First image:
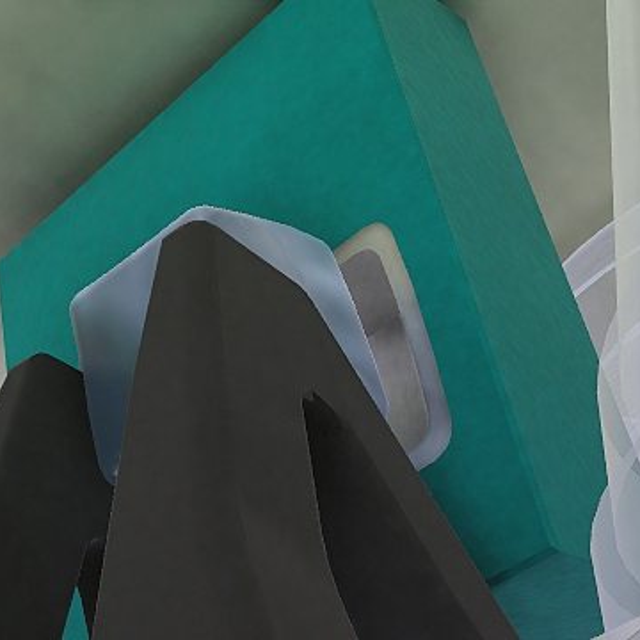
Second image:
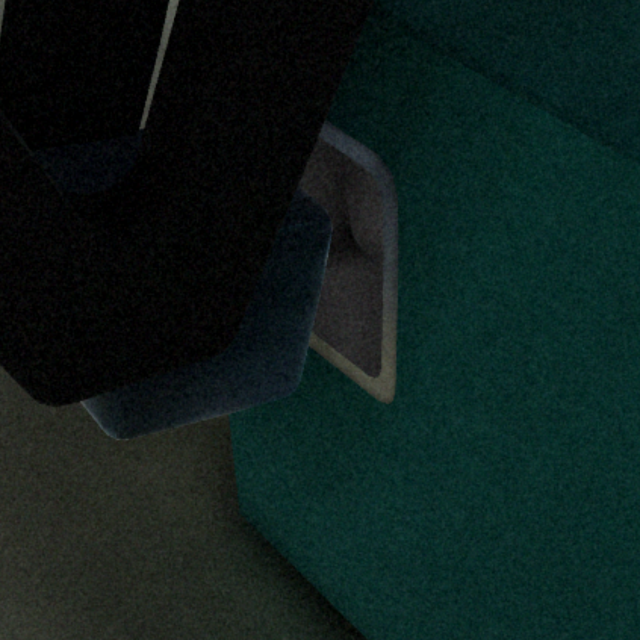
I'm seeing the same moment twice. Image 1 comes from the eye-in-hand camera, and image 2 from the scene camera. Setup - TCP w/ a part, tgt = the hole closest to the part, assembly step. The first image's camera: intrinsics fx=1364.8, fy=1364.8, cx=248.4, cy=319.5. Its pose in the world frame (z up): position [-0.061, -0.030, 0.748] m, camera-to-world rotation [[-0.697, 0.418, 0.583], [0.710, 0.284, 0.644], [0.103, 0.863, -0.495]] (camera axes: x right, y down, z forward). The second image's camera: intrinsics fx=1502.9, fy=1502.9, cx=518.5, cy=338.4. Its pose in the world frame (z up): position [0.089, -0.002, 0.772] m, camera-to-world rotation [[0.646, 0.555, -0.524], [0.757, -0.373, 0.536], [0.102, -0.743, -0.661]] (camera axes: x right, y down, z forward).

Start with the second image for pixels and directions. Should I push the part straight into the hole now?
No. Tilt the part's rear end 8.2 deg toward the bottom of the picture and 4.2 deg away from the viewer, pivoting on its leading end. Roll it 3.1 deg anticlockwise, as seen from its rear end. Then slide it straight in.
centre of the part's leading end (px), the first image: (292, 374)
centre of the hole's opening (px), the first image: (317, 391)
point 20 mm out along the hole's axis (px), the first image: (147, 329)
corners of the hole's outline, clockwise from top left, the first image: (218, 355), (377, 237), (437, 435), (258, 546)
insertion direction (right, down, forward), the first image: [0.71, 0.28, 0.64]
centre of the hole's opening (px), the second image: (308, 235)
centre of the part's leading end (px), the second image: (269, 253)
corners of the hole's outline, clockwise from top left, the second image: (228, 75), (381, 178), (388, 395), (247, 281)
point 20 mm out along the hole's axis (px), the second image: (87, 324)
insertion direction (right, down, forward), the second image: [0.76, -0.37, 0.54]
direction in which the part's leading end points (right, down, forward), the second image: [0.76, -0.23, 0.61]
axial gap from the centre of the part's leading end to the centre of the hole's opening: 3.5 mm
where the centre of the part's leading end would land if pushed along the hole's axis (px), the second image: (305, 238)
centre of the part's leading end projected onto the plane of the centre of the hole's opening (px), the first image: (319, 385)
